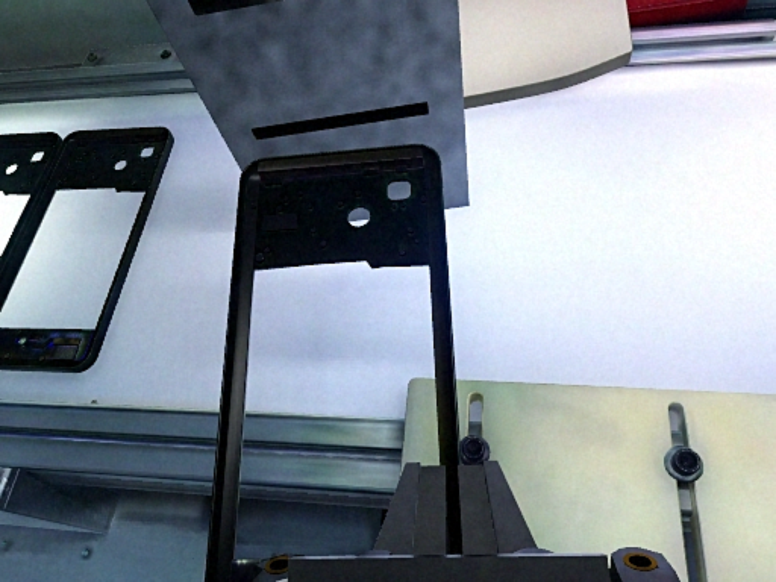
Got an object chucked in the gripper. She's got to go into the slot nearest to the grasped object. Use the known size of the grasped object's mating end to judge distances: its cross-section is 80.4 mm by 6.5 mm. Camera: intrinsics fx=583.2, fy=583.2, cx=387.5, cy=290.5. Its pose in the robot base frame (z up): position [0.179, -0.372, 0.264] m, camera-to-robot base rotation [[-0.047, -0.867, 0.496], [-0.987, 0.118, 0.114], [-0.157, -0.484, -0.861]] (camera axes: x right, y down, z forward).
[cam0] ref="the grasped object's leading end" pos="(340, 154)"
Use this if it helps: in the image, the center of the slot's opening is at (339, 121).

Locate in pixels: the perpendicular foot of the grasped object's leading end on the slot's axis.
(339, 180)
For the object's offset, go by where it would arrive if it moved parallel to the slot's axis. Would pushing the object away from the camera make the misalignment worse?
No
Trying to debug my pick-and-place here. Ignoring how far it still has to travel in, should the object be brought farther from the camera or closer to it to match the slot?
Farther
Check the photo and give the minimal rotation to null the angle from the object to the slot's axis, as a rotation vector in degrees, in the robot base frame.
[0, 7, 3]
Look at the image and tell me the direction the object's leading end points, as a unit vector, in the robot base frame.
[0.99, -0.04, 0.12]
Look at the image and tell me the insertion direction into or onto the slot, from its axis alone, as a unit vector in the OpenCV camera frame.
[-0.05, -0.87, 0.50]
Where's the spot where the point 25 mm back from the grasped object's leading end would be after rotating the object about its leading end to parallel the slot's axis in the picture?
(340, 203)
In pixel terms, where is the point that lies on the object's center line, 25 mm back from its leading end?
(339, 208)
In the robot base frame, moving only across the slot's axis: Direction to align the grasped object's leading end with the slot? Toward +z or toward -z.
-z
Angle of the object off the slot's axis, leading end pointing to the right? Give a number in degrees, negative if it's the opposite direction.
+1
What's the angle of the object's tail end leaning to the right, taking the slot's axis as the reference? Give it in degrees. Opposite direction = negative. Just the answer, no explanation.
-1
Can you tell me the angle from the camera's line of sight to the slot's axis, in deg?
44°
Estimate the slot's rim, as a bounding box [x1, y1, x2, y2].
[250, 101, 429, 140]
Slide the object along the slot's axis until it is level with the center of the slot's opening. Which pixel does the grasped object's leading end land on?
(339, 94)
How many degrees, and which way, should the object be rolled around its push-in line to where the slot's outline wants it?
2° counterclockwise.
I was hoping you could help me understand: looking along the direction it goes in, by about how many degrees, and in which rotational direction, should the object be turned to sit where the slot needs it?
2° counterclockwise
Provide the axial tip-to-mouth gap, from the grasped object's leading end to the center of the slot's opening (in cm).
3.5 cm
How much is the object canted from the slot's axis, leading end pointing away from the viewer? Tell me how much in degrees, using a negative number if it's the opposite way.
-8
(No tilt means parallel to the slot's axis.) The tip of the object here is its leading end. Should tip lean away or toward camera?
away
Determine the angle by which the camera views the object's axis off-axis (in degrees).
55°
